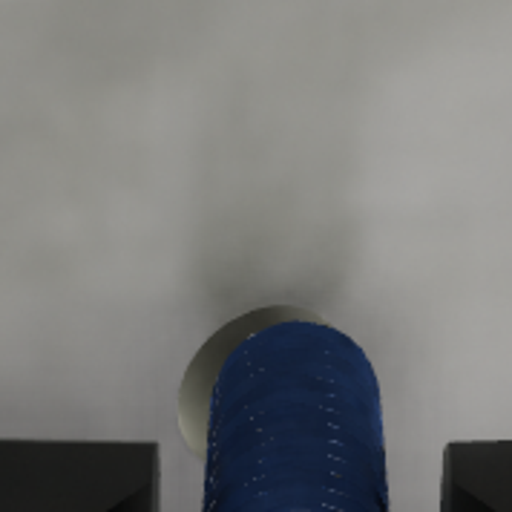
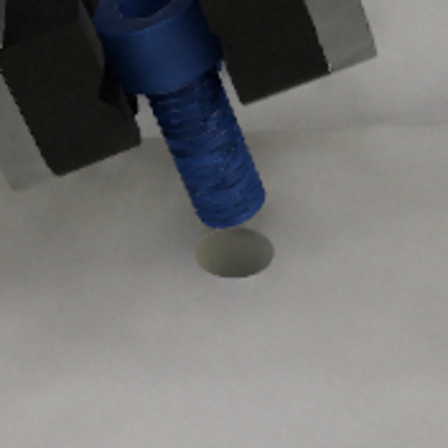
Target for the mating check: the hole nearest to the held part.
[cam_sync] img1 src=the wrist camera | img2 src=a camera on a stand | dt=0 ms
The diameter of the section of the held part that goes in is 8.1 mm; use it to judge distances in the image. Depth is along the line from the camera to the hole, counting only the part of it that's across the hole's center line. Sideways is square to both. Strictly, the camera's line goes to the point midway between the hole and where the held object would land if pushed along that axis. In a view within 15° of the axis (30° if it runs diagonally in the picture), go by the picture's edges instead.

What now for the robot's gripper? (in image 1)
Tilt the held part's tail end 13.3° to the right and 13.7° further from the camera, pivoting on its leading end. Shift the held part 1.2 mm to the left and 2.3 mm further from the camera. Then slide it straight in.
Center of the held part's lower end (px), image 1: (295, 397)
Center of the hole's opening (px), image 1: (264, 390)
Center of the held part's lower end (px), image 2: (232, 206)
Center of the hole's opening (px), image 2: (234, 251)
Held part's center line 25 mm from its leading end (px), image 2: (155, 21)
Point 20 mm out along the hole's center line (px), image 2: (234, 108)
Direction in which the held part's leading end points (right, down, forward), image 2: [0.41, 0.73, 0.54]
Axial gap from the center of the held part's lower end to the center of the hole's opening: 4.6 mm
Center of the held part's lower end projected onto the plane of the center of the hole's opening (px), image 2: (232, 236)
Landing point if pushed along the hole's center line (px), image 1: (267, 343)
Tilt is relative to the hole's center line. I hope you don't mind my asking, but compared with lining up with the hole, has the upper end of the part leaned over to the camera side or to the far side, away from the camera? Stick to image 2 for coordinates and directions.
Far side
